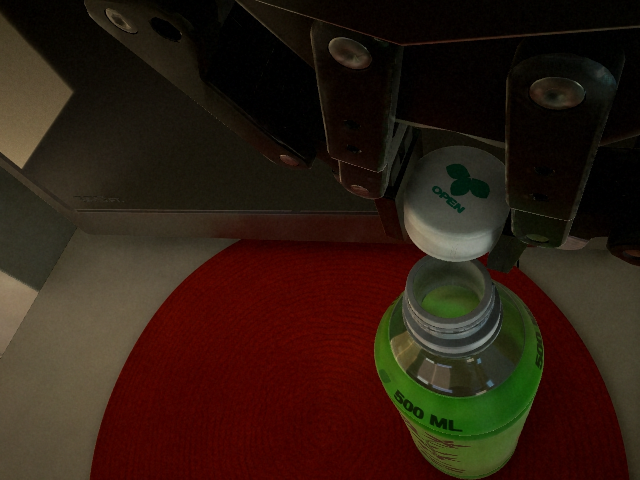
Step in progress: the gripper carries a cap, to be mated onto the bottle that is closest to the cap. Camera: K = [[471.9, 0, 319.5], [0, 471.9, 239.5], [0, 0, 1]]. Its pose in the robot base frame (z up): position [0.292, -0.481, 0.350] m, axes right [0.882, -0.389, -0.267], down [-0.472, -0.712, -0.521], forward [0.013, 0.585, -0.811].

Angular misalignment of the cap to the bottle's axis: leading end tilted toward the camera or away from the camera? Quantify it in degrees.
Away, 8°

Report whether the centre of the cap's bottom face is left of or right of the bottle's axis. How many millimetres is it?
Right, 3.3 mm

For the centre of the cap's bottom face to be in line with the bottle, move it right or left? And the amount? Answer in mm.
Left, 3.3 mm

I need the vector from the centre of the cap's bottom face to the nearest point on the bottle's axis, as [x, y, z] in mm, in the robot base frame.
[-11.3, -14.1, 0.0]

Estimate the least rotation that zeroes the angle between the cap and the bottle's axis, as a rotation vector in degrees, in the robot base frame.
[-10, -2, 0]

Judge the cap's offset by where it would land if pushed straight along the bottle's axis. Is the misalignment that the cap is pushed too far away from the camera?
Yes

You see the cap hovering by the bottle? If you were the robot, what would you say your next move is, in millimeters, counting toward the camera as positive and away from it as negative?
+17.8 mm

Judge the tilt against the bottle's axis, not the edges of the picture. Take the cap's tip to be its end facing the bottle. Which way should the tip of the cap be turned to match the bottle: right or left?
Right

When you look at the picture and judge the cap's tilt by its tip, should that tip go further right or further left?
The tip should go further right.
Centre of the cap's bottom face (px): (453, 217)
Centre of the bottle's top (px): (448, 285)
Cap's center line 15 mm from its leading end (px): (458, 192)
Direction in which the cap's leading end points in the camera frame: [0.17, 0.41, 0.90]
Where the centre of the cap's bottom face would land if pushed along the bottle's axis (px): (454, 234)
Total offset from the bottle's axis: 18.1 mm
